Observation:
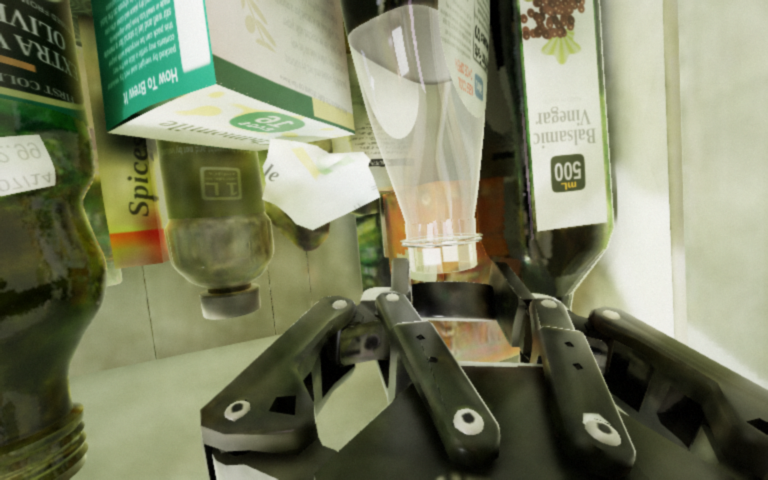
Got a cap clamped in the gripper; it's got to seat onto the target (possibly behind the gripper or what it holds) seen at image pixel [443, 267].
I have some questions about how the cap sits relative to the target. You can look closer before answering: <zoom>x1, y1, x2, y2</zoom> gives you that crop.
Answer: <zoom>390, 190, 550, 350</zoom>
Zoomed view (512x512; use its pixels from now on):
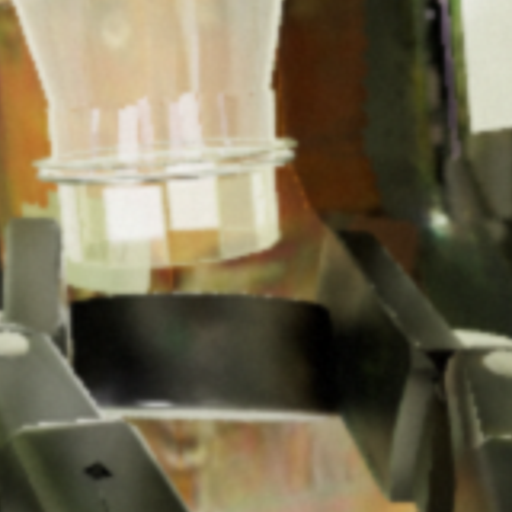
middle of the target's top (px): (170, 247)
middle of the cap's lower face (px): (192, 308)
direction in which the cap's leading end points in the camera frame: [0.02, -0.97, 0.25]
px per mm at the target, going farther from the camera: 1.1
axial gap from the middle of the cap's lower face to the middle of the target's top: 6.8 mm
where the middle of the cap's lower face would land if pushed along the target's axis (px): (188, 262)
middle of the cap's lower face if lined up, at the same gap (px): (173, 289)
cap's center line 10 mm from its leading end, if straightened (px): (197, 375)

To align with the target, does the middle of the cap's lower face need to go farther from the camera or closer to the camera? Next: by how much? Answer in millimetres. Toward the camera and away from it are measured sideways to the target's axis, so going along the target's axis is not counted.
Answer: Unclear from this view: probably between 9.0 mm farther and 22.0 mm farther. A closer look or another angle would help.

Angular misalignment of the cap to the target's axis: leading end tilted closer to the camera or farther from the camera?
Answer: farther

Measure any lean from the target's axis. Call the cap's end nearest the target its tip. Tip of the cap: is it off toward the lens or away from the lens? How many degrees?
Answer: Away from the lens, 20°

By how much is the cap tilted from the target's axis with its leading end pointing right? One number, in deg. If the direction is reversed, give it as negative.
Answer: 3

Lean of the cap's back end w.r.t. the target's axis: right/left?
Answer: left

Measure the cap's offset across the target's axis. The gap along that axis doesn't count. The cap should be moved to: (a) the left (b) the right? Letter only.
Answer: a

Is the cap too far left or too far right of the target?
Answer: right
